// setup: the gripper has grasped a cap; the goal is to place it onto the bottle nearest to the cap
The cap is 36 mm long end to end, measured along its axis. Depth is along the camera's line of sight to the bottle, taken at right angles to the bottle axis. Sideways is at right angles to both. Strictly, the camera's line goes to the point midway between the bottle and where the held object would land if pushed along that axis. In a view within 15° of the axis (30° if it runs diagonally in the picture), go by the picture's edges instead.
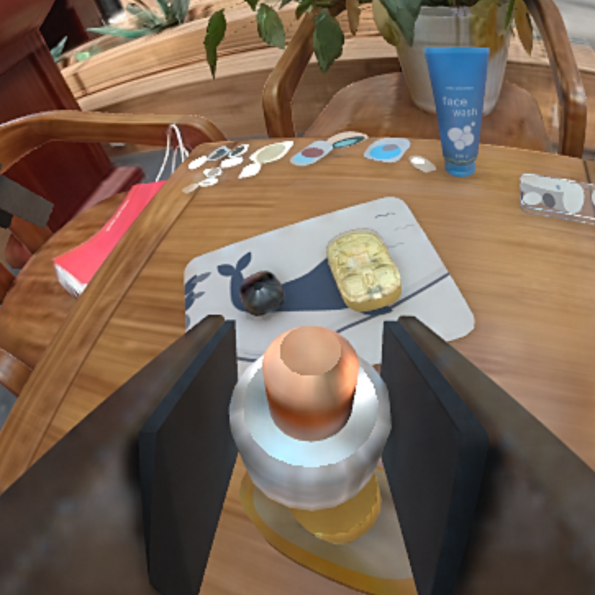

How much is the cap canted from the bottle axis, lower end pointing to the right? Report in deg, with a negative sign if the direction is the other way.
-11
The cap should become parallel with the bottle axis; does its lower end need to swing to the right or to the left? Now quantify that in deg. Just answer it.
Right, 11°
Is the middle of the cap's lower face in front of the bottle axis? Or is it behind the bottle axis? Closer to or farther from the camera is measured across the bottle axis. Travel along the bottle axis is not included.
Behind
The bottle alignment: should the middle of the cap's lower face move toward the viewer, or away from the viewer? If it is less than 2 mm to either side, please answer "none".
Toward
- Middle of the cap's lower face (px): (310, 443)
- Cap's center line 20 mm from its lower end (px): (310, 400)
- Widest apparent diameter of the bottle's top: 93 px
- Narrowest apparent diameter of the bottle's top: 86 px
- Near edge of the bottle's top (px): (355, 527)
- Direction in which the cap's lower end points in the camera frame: [0.00, 0.55, 0.84]
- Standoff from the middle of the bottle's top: 24.6 mm
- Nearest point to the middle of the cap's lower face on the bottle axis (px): (311, 459)
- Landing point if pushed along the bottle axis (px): (330, 475)
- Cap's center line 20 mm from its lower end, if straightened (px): (286, 403)
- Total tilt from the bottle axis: 13°
